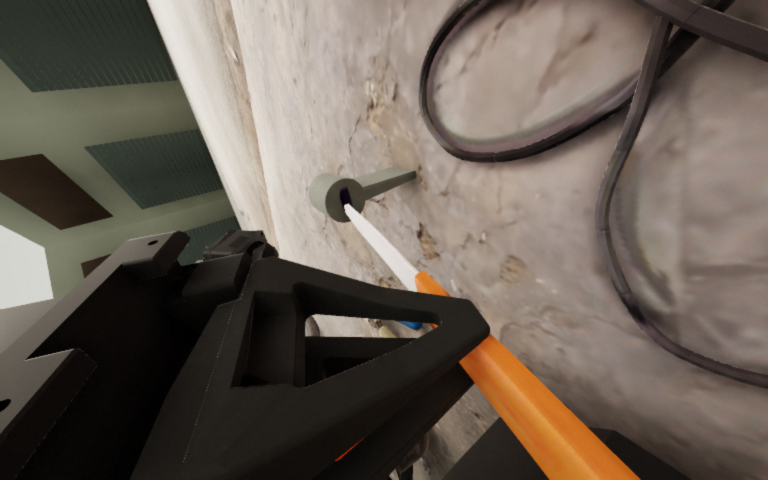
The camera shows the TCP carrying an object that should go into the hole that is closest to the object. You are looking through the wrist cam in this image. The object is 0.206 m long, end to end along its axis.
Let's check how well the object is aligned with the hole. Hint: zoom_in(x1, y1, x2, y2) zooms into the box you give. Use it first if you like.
zoom_in(310, 150, 410, 250)
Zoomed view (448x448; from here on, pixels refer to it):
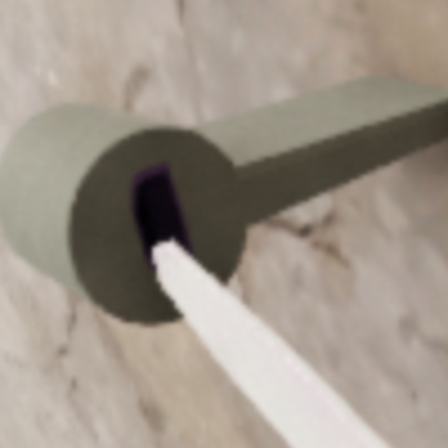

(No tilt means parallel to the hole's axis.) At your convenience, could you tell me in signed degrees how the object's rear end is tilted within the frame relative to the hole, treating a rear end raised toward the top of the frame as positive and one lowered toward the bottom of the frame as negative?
-10°

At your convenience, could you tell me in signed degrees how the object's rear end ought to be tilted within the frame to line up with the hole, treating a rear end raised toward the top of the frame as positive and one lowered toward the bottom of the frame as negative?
+10°

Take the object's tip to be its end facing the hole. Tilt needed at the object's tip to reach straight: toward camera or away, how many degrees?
Toward, 3°

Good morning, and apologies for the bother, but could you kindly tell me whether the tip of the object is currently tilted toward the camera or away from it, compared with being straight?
Away

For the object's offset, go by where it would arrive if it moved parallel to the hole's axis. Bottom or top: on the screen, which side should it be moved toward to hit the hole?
top

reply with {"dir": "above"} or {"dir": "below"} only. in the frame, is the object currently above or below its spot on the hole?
{"dir": "below"}

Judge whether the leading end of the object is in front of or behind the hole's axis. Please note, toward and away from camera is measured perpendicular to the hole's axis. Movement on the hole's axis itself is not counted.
In front

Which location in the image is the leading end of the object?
(159, 263)

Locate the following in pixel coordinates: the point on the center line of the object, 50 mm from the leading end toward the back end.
(278, 396)

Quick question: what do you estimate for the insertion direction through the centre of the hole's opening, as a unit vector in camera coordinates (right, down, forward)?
[-0.56, -0.31, 0.77]

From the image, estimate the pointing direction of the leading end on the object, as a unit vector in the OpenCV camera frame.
[-0.43, -0.45, 0.78]

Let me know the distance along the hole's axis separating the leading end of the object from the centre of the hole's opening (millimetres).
12.6 mm

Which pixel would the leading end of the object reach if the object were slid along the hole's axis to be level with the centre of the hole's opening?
(128, 248)
